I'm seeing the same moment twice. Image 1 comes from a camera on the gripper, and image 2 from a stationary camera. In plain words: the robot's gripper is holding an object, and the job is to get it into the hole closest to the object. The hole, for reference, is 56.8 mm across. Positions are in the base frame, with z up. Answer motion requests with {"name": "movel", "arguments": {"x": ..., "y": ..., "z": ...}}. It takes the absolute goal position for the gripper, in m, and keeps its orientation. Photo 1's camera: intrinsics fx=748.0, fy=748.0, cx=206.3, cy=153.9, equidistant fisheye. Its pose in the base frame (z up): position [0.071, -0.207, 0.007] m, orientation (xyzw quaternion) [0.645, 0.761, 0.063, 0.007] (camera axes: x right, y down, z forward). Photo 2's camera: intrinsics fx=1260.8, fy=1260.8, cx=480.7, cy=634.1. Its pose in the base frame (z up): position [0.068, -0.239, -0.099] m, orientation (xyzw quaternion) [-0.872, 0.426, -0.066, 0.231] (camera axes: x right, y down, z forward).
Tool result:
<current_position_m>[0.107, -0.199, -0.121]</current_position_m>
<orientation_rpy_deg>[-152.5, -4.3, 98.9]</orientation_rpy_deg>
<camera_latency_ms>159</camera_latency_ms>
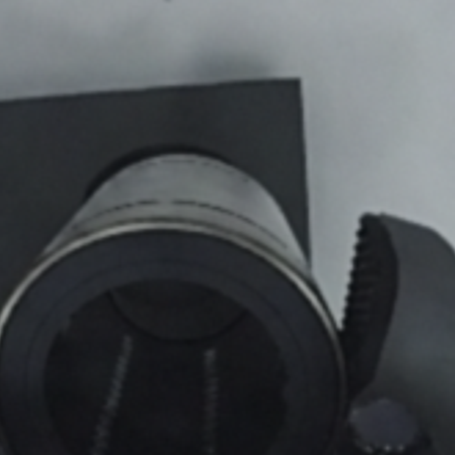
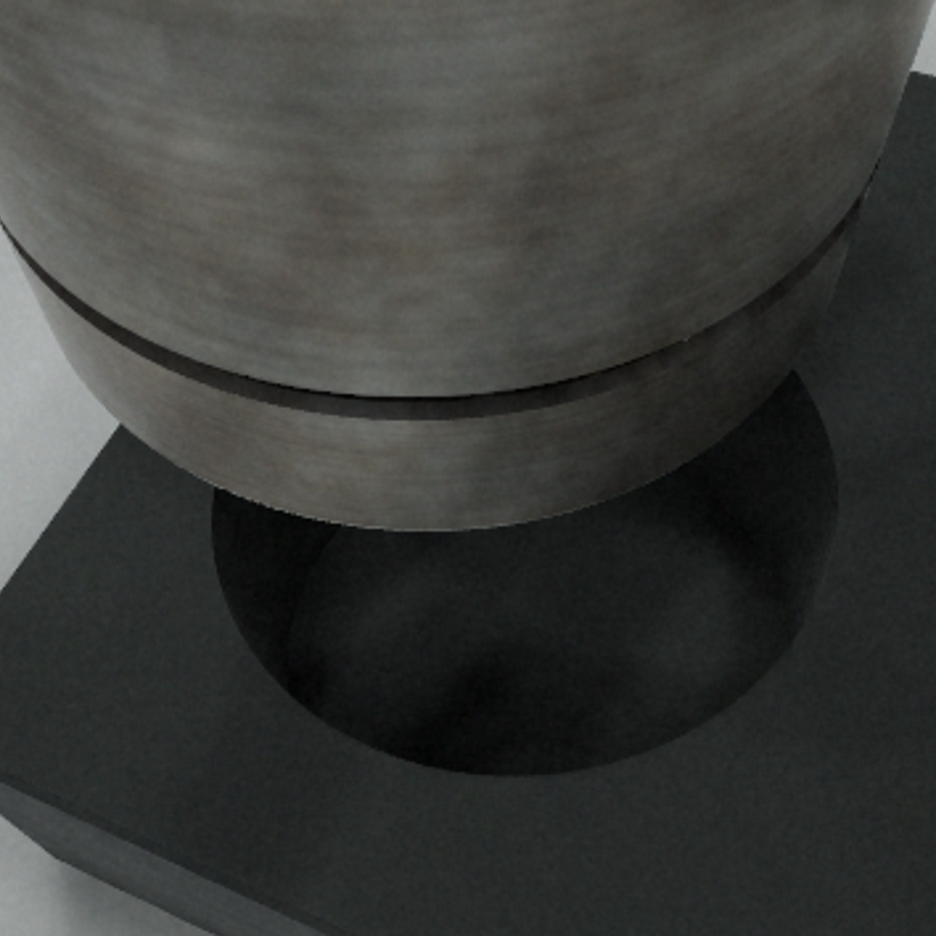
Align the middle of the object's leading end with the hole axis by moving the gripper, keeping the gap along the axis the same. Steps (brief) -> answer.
Now at [0.107, -0.199, -0.121]
Move by [0.004, -0.001, 0.000]
x: 0.107 + 0.004 = 0.111
y: -0.199 - 0.001 = -0.200
z: -0.121 + 0.000 = -0.121
Answer: {"name": "movel", "arguments": {"x": 0.111, "y": -0.200, "z": -0.121}}
